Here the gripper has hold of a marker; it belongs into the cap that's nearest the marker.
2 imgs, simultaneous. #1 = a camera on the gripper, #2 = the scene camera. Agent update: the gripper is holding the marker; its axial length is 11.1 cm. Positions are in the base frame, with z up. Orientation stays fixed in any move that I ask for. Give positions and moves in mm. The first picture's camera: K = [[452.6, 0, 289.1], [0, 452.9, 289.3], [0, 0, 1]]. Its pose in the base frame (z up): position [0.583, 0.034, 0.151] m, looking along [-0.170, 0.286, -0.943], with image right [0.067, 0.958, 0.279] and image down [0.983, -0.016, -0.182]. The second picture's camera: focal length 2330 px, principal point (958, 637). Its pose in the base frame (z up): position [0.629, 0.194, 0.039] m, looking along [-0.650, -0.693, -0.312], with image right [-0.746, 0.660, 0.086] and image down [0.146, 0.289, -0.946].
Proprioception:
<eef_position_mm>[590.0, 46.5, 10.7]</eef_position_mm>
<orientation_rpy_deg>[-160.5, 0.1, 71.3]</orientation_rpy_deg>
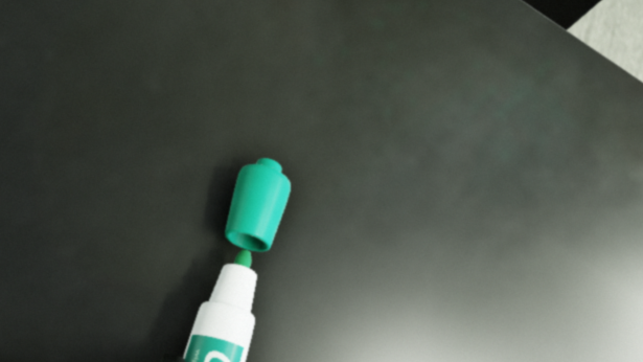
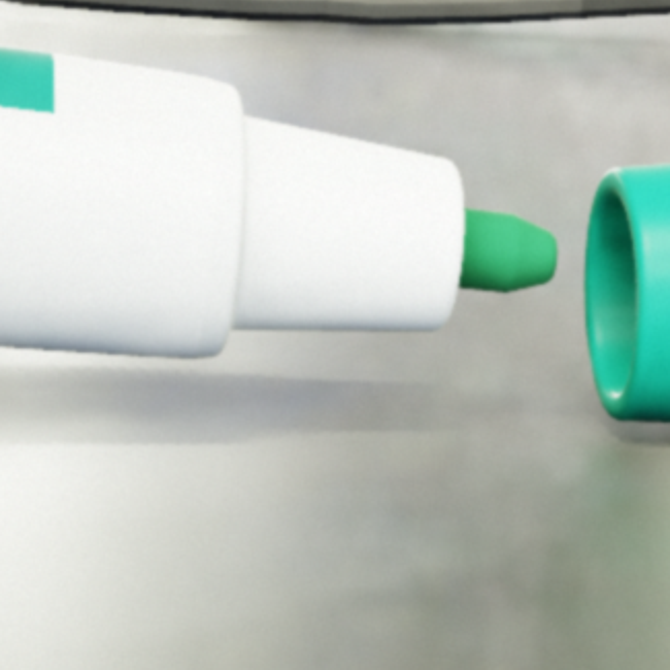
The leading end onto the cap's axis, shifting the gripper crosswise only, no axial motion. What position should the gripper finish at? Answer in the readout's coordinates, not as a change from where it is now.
[589.9, 46.3, 8.3]

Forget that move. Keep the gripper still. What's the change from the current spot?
[0.0, 0.0, 0.0]
